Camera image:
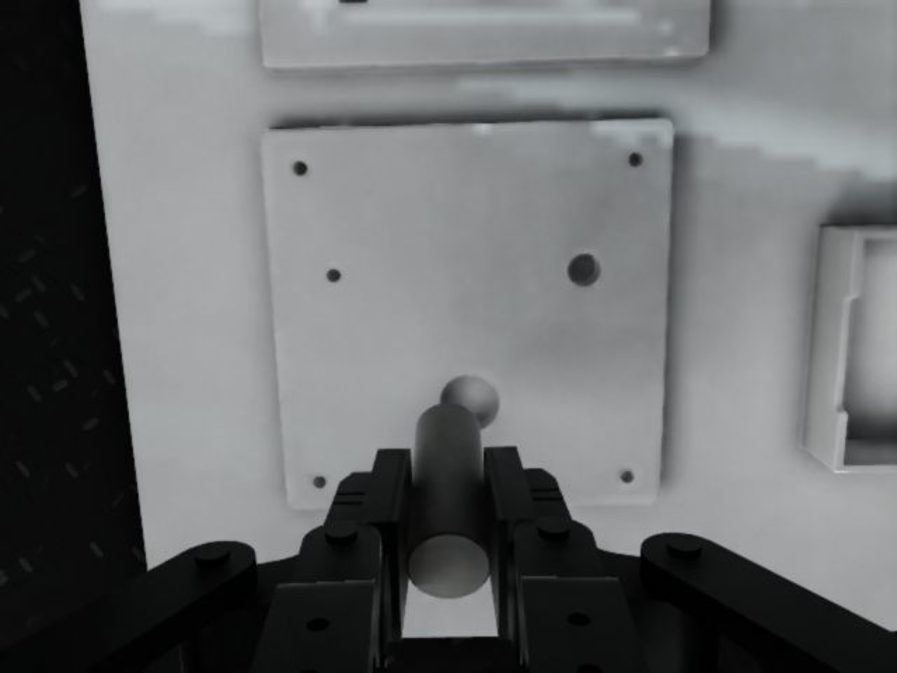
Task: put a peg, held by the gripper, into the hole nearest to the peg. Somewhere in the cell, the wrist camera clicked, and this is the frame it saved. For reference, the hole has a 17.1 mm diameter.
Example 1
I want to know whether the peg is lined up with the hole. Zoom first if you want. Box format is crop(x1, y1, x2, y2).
crop(310, 300, 660, 650)
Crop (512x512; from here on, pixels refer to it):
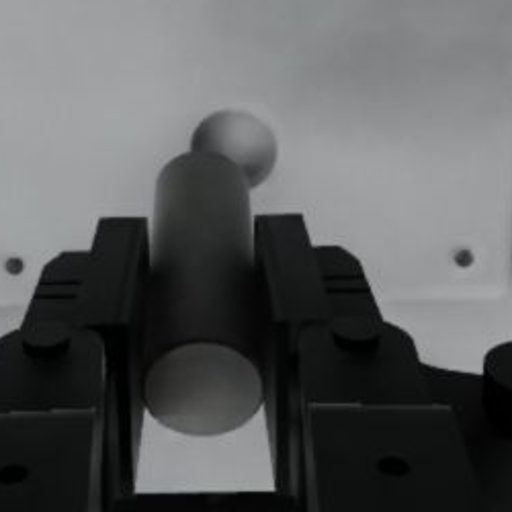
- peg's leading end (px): [201, 190]
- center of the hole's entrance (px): [233, 150]
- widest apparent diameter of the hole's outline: 88 px
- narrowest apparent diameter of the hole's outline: 83 px
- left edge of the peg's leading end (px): [154, 191]
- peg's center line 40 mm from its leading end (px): [202, 342]
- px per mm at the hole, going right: 5.1
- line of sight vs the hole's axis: 17°
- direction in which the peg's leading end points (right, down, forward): [0.00, -0.40, 0.92]
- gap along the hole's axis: 29.2 mm
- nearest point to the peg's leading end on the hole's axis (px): [236, 201]
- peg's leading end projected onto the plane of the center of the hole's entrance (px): [204, 141]
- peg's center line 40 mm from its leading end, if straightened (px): [196, 290]
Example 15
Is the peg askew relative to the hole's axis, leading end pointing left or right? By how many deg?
left, 1°
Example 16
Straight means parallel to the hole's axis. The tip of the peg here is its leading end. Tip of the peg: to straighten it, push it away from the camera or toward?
Away
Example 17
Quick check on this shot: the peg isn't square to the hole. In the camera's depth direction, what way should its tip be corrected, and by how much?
Away from the camera, 12°
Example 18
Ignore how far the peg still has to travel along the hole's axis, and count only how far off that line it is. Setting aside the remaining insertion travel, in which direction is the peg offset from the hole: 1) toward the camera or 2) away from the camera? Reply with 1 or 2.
1
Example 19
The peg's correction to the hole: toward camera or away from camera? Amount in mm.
Away from camera, 1.9 mm.
